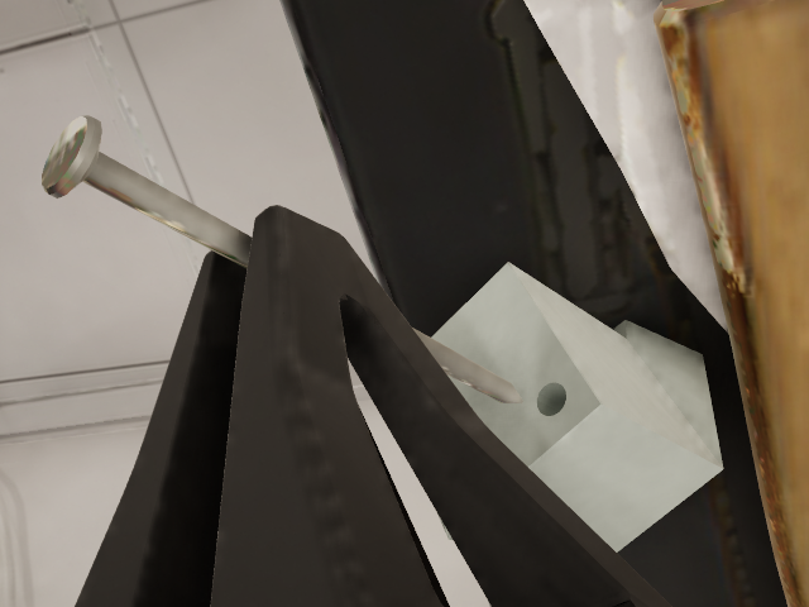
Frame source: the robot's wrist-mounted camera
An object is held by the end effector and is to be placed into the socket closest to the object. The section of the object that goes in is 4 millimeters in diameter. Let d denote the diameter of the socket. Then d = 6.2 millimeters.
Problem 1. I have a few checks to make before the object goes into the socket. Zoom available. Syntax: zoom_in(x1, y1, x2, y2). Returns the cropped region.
zoom_in(430, 260, 640, 470)
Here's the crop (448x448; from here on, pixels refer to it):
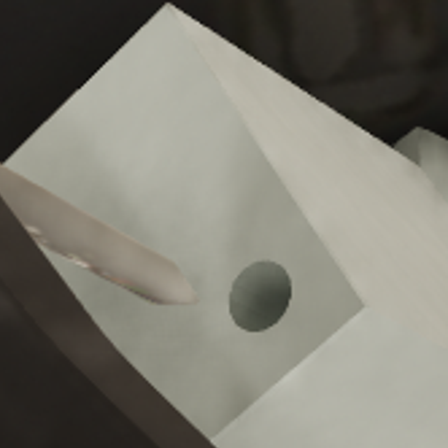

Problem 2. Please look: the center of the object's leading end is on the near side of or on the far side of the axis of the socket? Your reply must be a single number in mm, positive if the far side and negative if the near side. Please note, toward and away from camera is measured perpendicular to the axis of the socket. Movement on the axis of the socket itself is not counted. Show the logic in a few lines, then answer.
Leading end at (195, 300), socket at (259, 296)
Gap along the axis ≈ 3.8 mm
Pushed straight in, it lands at (221, 313)
Its miss has a component of 26.9 px to the far side
Scale that way ≈ 9.63 px/mm
Offset = 26.9 / 9.63 = 2.8 mm
Answer: 2.8

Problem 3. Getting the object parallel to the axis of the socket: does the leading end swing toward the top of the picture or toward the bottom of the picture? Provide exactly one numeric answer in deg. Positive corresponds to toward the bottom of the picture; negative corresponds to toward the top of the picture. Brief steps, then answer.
Leading end at (195, 300)
20 mm back along its center line: (42, 217)
If it were straight, that would be at (39, 225)
The difference has a component of 8.9 px toward the top of the picture
At about 13.32 px/mm, that's 8.9 / 13.32 = 0.7 mm
Its rear end leans asin(0.7 / 20) = 2° that way, so its leading end points toward the bottom of the picture
Answer: -2

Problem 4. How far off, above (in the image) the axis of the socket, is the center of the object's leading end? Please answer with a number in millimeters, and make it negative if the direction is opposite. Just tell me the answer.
-2.7
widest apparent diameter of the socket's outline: 75 px
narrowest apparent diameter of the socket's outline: 59 px
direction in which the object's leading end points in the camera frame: [0.66, 0.39, 0.64]
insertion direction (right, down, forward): [0.67, 0.35, 0.65]
